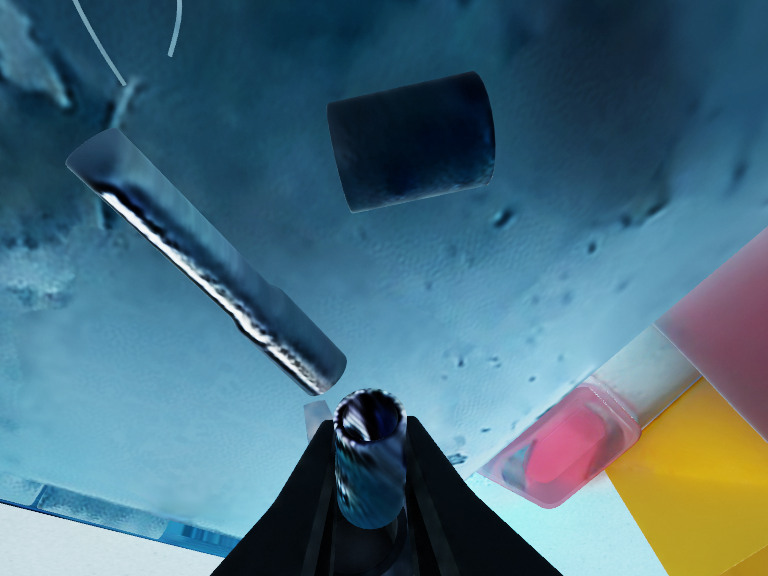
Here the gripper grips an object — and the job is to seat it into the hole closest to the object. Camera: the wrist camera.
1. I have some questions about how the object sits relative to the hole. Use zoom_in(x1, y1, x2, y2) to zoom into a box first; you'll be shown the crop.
zoom_in(170, 296, 450, 576)
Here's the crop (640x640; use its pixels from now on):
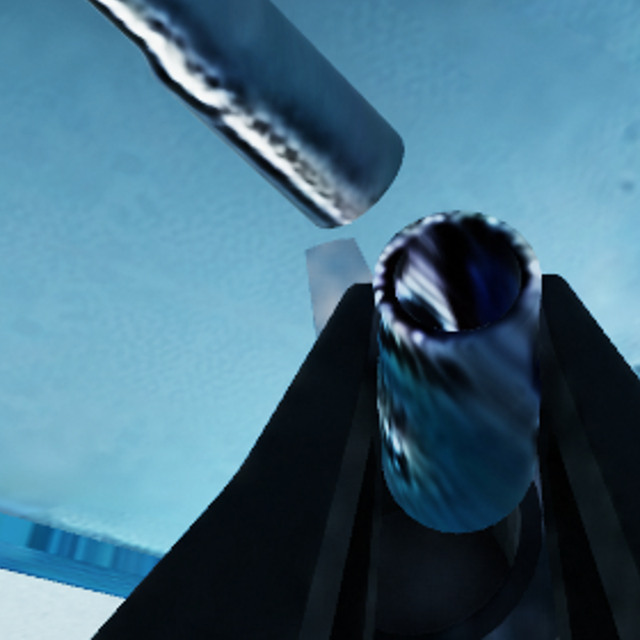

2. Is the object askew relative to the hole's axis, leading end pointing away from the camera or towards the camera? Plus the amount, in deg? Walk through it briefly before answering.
If it were straight, the object would be seen about 33° from end-on
It's seen about 29° from end-on
Its back end leans 33 - 29 = 4° towards the camera, so its leading end points away from the camera
=> away, 4°

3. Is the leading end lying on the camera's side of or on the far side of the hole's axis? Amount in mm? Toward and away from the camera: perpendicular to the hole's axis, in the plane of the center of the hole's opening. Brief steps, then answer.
Leading end at x=459, y=453, hole at x=417, y=519
Gap along the axis ≈ 3.0 mm
Pushed straight in, it lands at x=459, y=468
Its miss has a component of 47.9 px away from the camera
Scale that way ≈ 8.44 px/mm
Offset = 47.9 / 8.44 = 5.7 mm
=> far side, 5.7 mm

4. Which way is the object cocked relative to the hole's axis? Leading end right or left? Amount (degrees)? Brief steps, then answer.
Leading end at x=459, y=453
30 mm back along its center line: x=457, y=289
If it were straight, that would be at x=457, y=271
The difference has a component of 0.7 px left
At about 10.03 px/mm, that's 0.7 / 10.03 = 0.1 mm
Its back end leans asin(0.1 / 30) = 0° that way
=> 0°
